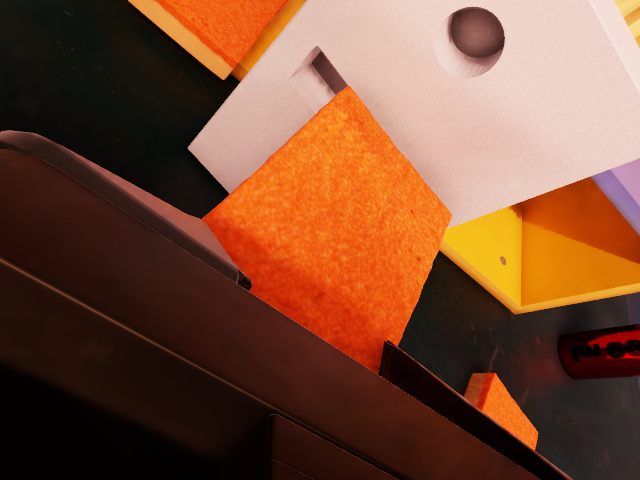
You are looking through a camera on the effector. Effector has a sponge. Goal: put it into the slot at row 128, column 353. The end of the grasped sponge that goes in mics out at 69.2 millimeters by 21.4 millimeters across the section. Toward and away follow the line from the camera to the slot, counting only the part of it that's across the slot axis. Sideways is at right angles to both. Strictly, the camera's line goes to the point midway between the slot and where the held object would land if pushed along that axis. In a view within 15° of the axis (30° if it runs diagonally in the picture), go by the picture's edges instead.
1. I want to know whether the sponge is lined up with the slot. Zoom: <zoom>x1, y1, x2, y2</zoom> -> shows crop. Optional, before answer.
<zoom>240, 0, 620, 380</zoom>
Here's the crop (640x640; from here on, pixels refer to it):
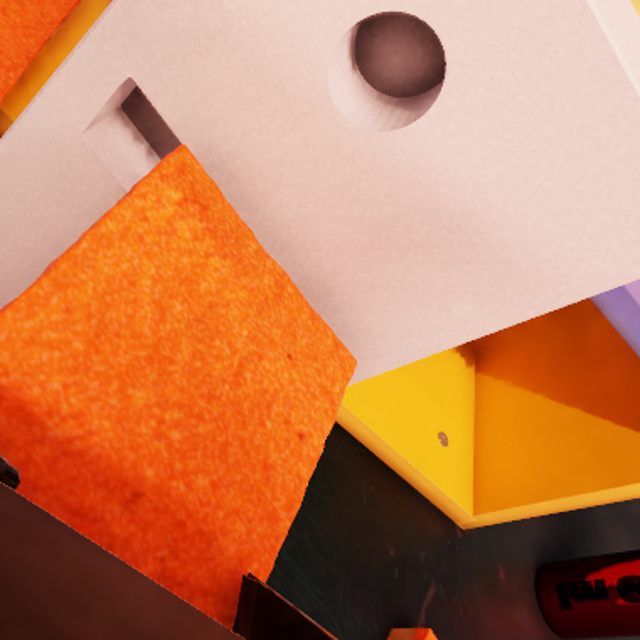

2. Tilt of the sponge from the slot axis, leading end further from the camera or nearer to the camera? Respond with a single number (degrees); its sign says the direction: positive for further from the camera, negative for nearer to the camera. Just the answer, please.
1.1

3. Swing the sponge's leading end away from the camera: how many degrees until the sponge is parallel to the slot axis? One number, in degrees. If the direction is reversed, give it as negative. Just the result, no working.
-1.1

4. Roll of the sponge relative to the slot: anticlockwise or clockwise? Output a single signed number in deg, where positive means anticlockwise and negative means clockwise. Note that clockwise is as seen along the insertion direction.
1.1

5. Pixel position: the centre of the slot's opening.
x=190, y=216

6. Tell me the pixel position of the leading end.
x=247, y=277

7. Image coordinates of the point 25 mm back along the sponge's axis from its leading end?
x=208, y=332

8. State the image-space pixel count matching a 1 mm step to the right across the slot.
3.9

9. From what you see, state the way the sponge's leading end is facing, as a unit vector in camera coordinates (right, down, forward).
[0.46, -0.62, 0.64]

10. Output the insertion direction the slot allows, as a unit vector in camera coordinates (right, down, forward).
[0.46, -0.62, 0.63]

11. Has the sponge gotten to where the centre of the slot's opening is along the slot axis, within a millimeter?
no

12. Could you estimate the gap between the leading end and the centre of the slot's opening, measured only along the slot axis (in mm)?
9.2

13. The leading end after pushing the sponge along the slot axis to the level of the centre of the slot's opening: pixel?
x=260, y=258

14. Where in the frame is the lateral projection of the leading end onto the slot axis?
x=175, y=233

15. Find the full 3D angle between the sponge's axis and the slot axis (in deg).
1.1
